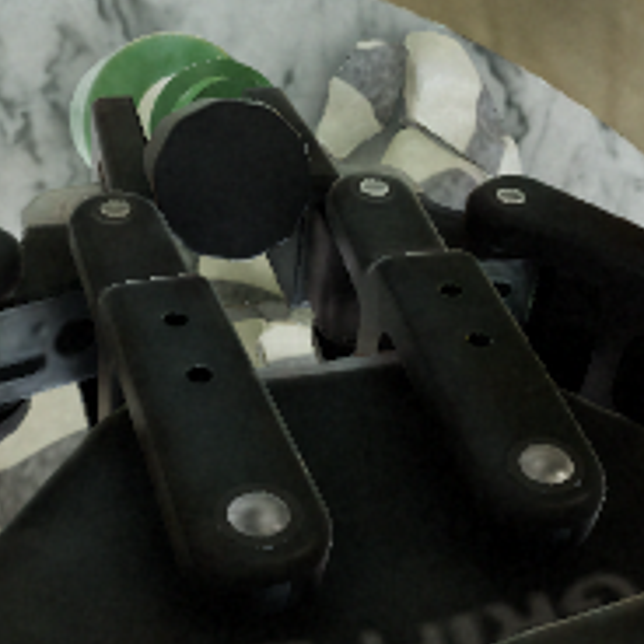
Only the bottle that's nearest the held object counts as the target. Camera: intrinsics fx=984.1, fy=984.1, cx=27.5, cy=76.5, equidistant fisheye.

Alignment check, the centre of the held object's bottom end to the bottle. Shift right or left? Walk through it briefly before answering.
Leading end at [213, 173], bottle at [235, 132]
Gap along the axis ≈ 29.1 mm
Pushed straight on, it lands at [184, 162]
Its miss has a component of 50.7 px left
Scale that way ≈ 5.46 px/mm
Offset = 50.7 / 5.46 = 9.3 mm
Answer: Right

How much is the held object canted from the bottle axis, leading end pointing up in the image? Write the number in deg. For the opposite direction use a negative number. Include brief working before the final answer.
Leading end at [213, 173]
10 mm back along its center line: [226, 179]
If it were straight, that would be at [226, 178]
The difference has a component of 0.6 px down in the image
At about 7.12 px/mm, that's 0.6 / 7.12 = 0.1 mm
Its back end leans asin(0.1 / 10) = 1° that way, so its leading end points up in the image
Answer: +1

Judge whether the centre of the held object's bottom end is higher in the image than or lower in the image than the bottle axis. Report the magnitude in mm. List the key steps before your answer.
Leading end at [213, 173], bottle at [235, 132]
Gap along the axis ≈ 29.1 mm
Pushed straight on, it lands at [184, 162]
Its miss has a component of 28.8 px down in the image
Scale that way ≈ 5.56 px/mm
Offset = 28.8 / 5.56 = 5.2 mm
Answer: Lower, 5.2 mm

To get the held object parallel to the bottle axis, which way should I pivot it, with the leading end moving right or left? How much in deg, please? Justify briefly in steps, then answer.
Leading end at [213, 173]
10 mm back along its center line: [226, 179]
If it were straight, that would be at [226, 178]
The difference has a component of 0.5 px right
At about 6.98 px/mm, that's 0.5 / 6.98 = 0.1 mm
Its back end leans asin(0.1 / 10) = 1° that way, so its leading end points left
Answer: Right, 1 degree

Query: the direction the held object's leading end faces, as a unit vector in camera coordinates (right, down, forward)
[0.00, 0.02, 1.00]

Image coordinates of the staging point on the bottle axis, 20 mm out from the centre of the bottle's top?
[260, 136]

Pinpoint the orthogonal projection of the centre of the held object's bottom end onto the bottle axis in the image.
[273, 138]

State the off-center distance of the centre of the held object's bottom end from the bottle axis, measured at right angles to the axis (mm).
10.6 mm
